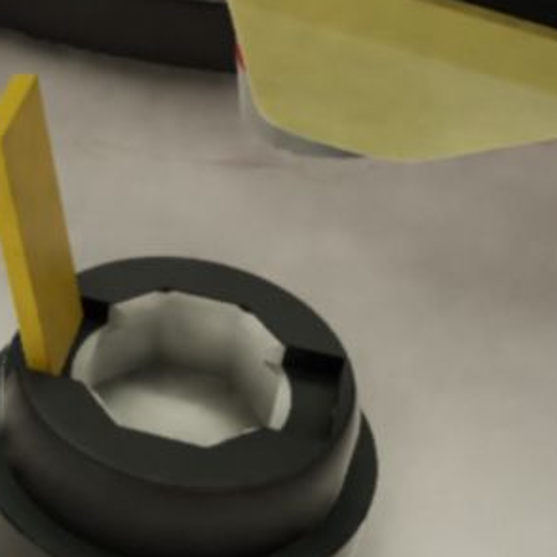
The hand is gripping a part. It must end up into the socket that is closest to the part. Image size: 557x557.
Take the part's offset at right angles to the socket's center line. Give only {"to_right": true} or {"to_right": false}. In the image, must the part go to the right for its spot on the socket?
{"to_right": false}
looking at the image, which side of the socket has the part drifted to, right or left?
right
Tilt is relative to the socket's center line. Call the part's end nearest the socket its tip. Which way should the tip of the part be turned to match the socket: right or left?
Left
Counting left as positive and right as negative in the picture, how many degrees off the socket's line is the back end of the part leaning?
13°
